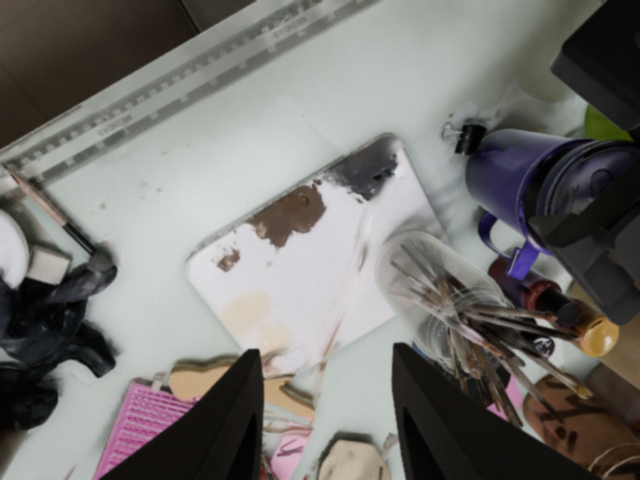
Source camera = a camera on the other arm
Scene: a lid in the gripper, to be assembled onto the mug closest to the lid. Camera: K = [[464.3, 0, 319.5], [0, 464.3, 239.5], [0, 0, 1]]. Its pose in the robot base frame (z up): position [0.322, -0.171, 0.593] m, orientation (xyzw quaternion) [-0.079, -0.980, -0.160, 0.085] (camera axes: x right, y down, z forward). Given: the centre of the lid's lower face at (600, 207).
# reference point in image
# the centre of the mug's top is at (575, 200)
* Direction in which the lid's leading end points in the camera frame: [-0.10, -0.21, 0.97]
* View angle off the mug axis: 41.7 degrees
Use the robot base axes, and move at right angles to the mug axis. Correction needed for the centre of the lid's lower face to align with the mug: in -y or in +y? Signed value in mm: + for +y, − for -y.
0.8
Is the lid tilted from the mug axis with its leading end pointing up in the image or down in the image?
Down
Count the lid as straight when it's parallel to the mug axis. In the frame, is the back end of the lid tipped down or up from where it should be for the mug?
up
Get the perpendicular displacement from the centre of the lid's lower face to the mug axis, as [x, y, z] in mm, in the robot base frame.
[-0.3, 0.8, 0.0]
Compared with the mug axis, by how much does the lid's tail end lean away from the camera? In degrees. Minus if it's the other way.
-7.0
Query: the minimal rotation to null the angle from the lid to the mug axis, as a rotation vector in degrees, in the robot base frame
[-6, -5, 0]
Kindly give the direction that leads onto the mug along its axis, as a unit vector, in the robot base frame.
[0.00, 0.00, -1.00]
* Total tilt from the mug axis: 8.0 degrees
